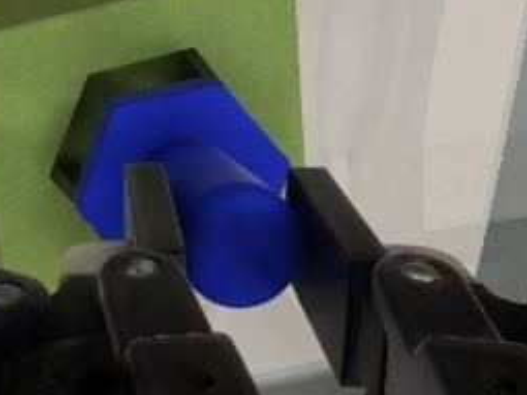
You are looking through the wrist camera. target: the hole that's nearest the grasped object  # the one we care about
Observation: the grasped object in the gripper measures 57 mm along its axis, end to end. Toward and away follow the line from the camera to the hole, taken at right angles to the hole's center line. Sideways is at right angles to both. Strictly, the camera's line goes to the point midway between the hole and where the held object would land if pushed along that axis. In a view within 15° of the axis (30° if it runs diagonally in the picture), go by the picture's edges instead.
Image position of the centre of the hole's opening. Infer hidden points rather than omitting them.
(152, 148)
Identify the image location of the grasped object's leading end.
(173, 174)
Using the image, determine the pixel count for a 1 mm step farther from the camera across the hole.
3.4
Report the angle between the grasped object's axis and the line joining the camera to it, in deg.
18°
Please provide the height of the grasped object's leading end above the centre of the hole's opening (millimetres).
9 mm
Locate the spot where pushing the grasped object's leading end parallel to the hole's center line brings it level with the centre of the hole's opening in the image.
(159, 158)
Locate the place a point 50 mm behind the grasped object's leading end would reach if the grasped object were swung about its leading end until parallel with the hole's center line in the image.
(281, 299)
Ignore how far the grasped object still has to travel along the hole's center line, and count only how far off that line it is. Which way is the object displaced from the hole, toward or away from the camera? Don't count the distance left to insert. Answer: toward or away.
away
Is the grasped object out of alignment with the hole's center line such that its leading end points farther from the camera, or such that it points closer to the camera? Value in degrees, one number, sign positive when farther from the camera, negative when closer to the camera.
19
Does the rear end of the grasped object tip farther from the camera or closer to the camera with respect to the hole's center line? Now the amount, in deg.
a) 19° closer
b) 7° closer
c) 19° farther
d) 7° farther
a
